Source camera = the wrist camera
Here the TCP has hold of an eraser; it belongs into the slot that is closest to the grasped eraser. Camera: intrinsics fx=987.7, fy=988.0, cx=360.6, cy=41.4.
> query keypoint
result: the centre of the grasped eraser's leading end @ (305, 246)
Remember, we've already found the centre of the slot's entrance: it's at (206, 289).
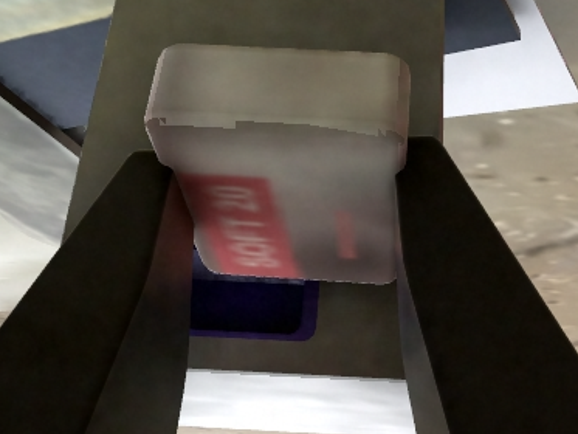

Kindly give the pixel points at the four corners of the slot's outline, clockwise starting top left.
(117, 246), (306, 255), (299, 334), (102, 324)

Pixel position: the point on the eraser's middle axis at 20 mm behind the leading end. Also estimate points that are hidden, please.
(289, 155)

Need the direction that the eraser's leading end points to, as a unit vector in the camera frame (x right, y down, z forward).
[0.02, 0.57, 0.82]

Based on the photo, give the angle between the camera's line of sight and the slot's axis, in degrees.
20°

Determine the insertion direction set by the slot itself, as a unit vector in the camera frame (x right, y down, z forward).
[0.01, 0.53, 0.85]

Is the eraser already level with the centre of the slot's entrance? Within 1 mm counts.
no

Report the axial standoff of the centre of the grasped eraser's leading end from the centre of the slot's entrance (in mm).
7 mm

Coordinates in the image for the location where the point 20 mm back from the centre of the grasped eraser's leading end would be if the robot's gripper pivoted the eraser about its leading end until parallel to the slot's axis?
(292, 164)

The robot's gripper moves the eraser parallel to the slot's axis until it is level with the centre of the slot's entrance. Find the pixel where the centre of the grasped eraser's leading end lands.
(308, 268)

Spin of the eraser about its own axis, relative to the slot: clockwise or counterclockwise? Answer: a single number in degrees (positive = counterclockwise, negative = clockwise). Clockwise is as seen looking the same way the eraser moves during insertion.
-1

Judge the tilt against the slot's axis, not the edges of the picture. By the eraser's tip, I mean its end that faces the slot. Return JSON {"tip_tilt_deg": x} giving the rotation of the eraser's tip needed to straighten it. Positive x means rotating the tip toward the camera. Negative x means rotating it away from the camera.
{"tip_tilt_deg": -3}

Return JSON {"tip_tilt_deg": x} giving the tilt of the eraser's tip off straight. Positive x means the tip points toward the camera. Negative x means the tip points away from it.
{"tip_tilt_deg": 3}

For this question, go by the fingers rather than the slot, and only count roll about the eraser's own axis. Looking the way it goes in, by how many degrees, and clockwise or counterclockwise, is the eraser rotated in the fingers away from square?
It's rotated 7° clockwise away from square.

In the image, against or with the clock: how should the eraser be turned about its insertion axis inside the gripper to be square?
against the clock

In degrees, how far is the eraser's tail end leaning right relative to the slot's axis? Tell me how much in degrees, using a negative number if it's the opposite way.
0
